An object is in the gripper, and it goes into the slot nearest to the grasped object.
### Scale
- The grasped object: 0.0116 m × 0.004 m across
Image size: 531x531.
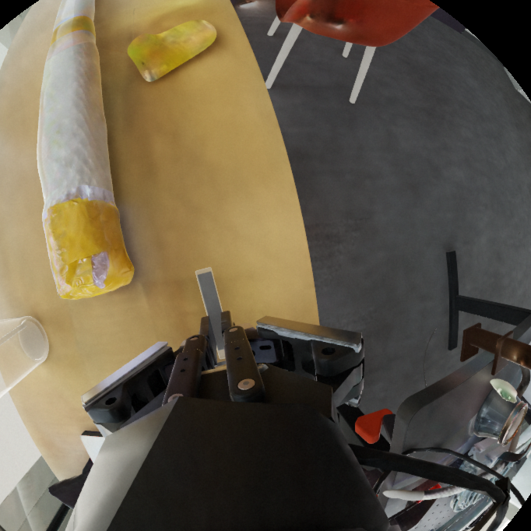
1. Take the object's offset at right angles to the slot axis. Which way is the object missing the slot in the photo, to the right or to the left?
It's missing it to the right.
